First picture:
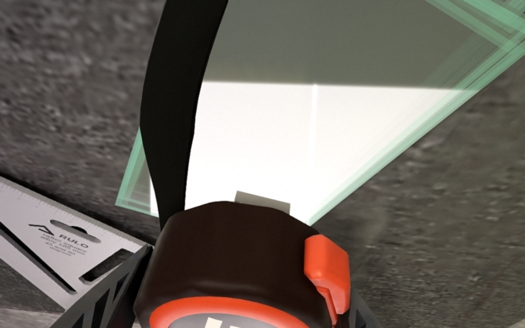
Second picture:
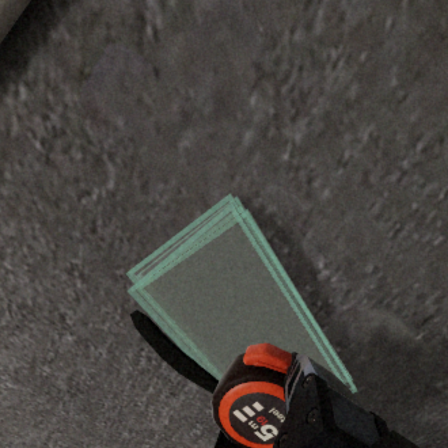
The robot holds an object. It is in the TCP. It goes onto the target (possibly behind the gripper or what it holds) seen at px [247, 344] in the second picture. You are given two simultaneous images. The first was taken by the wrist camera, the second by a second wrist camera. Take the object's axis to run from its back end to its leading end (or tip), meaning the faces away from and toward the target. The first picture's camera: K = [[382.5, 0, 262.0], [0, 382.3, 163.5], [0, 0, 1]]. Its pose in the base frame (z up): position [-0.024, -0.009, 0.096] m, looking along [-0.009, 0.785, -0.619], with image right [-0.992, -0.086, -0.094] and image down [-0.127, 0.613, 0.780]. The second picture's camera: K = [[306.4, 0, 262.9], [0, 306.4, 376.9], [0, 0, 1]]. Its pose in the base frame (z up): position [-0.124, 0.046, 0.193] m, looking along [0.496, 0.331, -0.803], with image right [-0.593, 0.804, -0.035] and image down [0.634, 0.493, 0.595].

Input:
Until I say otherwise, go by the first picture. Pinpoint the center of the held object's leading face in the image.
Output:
(216, 179)
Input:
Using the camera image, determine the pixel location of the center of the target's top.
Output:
(263, 145)
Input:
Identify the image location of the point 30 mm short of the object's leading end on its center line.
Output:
(195, 262)
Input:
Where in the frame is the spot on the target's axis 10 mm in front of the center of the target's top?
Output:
(260, 167)
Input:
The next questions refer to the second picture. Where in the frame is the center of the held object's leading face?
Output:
(224, 369)
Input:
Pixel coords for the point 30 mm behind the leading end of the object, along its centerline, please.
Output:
(212, 396)
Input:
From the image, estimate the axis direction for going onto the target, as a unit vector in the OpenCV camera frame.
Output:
[0.03, -0.60, 0.80]
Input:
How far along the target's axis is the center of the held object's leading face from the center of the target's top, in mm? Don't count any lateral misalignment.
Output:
22.7 mm
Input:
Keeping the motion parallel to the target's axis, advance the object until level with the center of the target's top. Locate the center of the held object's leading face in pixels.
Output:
(229, 351)
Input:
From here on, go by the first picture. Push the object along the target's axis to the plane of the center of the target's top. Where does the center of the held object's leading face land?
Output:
(227, 127)
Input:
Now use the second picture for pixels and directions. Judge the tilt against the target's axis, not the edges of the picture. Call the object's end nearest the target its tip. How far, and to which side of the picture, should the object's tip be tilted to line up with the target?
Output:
7° to the left
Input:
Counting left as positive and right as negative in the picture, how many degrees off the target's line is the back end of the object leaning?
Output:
7°
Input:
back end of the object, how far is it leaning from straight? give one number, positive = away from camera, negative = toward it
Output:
-2°
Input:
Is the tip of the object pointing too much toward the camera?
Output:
No
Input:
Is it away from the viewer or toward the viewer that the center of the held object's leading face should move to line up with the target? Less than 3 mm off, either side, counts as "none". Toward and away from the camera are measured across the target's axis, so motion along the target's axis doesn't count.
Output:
Toward
